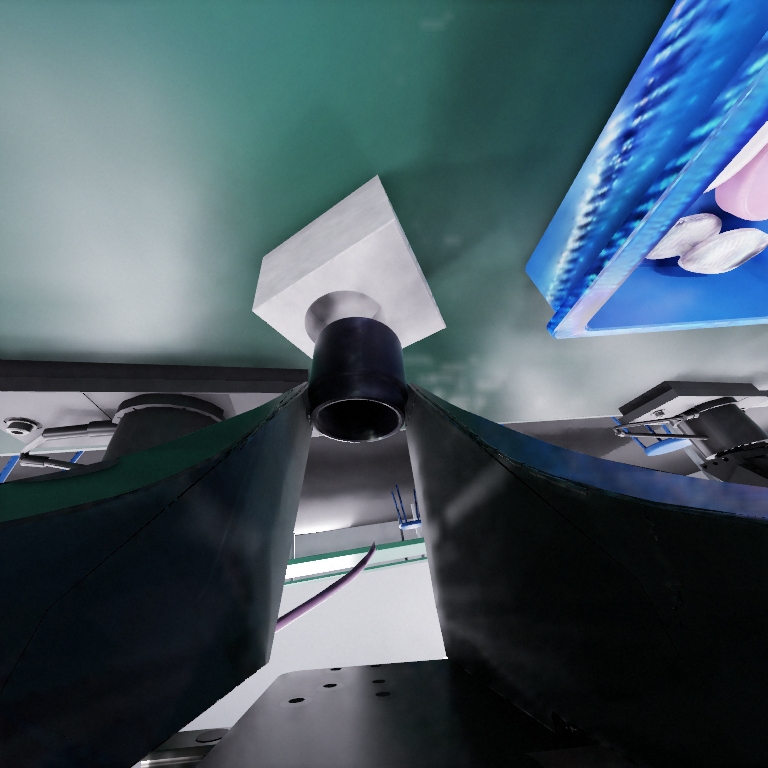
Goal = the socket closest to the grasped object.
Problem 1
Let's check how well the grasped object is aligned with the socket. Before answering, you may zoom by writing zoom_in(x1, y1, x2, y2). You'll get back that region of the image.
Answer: zoom_in(310, 230, 590, 510)
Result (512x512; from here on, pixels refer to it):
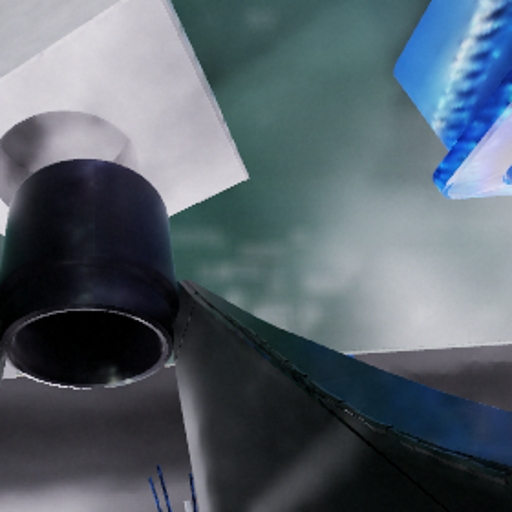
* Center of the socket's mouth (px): (67, 176)
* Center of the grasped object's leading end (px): (89, 219)
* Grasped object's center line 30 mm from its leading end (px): (90, 327)
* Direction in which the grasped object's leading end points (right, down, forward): [-0.06, -0.80, 0.60]
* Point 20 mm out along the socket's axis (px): (74, 232)
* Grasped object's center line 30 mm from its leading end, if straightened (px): (104, 326)
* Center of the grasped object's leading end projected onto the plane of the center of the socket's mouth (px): (82, 165)
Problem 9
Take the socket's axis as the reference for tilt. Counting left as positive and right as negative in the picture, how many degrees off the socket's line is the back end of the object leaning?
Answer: 6°
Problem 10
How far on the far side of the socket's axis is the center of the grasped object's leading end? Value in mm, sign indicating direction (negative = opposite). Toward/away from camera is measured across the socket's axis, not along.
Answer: -3.2
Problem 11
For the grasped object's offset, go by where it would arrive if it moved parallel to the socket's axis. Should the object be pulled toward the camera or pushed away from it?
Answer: pushed
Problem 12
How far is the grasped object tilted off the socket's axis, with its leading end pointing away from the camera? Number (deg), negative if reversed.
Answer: 1
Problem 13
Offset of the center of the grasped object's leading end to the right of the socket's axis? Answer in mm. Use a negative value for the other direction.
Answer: 4.1
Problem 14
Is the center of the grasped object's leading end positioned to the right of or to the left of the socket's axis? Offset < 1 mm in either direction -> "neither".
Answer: Right
